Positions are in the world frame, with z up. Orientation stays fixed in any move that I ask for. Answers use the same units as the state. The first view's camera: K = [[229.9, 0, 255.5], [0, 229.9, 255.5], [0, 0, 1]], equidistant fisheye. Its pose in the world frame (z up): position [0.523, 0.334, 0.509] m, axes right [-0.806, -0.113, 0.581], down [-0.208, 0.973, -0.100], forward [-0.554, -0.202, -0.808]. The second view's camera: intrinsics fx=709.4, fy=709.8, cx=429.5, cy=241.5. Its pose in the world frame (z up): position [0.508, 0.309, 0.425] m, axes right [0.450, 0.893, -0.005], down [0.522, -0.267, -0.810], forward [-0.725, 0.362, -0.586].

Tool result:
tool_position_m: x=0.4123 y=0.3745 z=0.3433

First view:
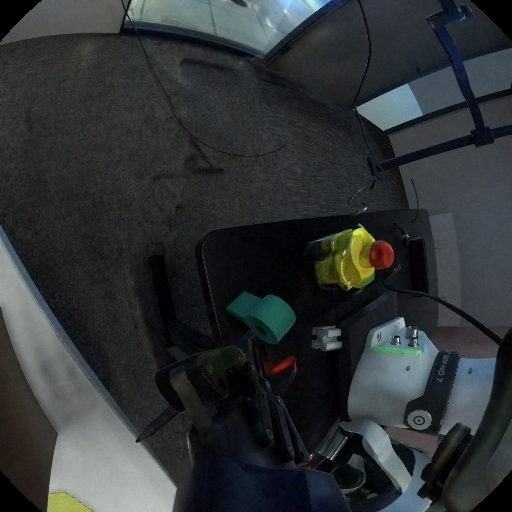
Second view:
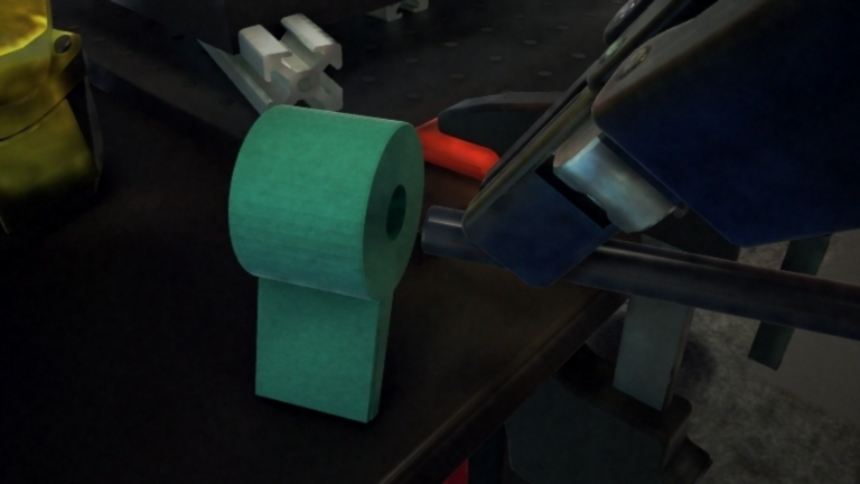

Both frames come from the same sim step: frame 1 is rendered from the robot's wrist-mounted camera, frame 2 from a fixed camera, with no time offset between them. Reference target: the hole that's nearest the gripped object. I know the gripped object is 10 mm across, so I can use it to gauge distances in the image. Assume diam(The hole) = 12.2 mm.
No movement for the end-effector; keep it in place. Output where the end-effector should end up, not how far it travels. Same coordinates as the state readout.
x=0.4123 y=0.3745 z=0.3433
